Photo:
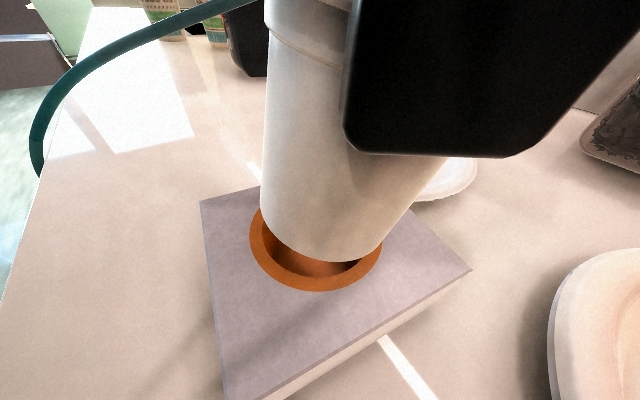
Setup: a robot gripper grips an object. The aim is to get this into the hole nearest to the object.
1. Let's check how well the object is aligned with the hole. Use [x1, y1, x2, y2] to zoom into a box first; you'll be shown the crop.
[230, 10, 580, 360]
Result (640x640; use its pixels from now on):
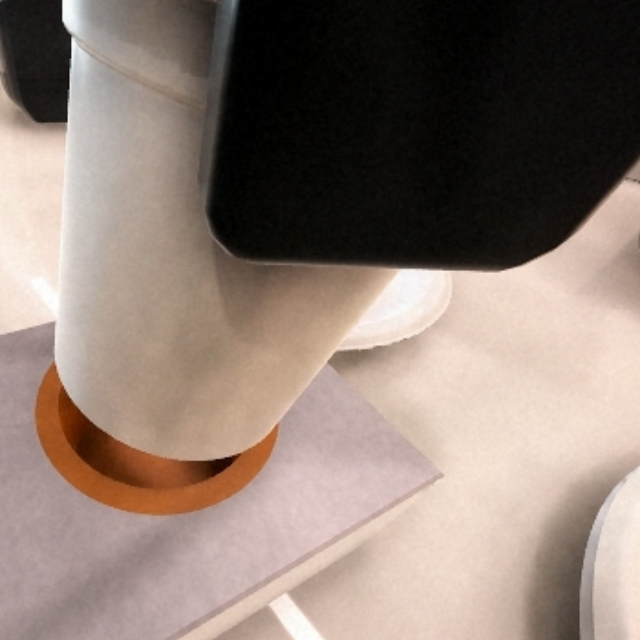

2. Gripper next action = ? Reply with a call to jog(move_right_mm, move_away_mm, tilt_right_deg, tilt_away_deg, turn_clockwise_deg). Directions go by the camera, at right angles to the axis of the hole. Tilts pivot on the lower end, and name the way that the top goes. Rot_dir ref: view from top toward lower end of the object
jog(-2.2, 7.5, -11, -1, 0)

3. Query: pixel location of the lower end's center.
[173, 358]

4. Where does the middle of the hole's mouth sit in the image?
[158, 394]

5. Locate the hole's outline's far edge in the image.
[165, 329]

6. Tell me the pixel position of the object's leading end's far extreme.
[177, 290]

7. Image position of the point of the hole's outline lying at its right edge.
[256, 402]

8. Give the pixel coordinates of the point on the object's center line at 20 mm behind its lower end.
[212, 255]

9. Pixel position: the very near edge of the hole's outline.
[149, 489]

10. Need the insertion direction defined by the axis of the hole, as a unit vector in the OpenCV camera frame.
[-0.05, 0.71, 0.70]

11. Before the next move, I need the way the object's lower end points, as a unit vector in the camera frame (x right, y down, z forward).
[-0.24, 0.69, 0.69]

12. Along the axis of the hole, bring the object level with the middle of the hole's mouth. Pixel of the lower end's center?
[166, 424]

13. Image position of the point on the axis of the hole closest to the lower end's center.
[163, 327]

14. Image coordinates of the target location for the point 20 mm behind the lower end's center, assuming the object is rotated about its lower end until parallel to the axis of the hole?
[184, 252]

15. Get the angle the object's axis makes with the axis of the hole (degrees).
11 degrees
